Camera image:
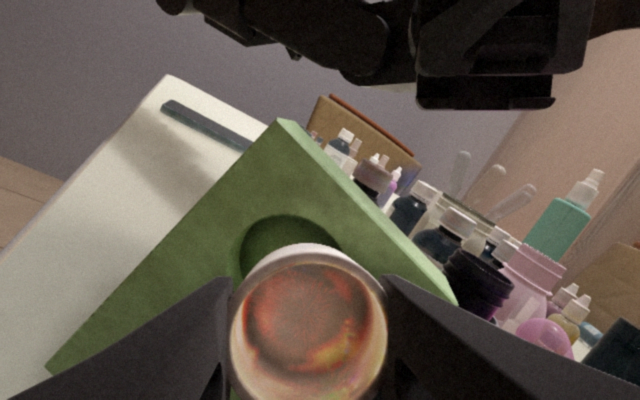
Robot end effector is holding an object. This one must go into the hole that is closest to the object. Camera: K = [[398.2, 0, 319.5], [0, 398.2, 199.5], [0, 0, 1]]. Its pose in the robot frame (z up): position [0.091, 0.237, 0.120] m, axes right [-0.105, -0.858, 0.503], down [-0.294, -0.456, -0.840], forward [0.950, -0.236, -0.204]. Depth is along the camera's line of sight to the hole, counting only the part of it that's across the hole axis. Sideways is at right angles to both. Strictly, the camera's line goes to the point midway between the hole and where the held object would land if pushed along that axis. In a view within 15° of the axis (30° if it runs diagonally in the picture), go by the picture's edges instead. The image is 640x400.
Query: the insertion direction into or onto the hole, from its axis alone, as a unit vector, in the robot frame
[0.96, -0.29, 0.00]

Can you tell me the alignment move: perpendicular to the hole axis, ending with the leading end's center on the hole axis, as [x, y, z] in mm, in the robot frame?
[2.2, 7.2, -3.5]

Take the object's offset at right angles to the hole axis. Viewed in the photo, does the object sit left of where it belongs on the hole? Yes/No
No

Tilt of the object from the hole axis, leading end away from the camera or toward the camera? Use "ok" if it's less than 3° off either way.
away

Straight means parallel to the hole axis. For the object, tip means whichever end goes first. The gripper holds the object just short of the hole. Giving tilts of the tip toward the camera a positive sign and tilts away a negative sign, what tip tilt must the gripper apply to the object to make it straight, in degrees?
+12°

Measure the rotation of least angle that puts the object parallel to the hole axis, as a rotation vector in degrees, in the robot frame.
[-3, -11, -8]
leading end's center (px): (305, 309)
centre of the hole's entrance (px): (285, 275)
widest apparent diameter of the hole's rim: 125 px
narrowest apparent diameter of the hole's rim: 116 px
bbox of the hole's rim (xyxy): [226, 214, 348, 334]
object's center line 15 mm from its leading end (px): (309, 339)
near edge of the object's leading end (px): (337, 249)
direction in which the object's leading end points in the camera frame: [-0.08, -0.05, 1.00]
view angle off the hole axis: 24°
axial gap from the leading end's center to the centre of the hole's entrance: 0.017 m
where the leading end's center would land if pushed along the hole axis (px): (318, 280)
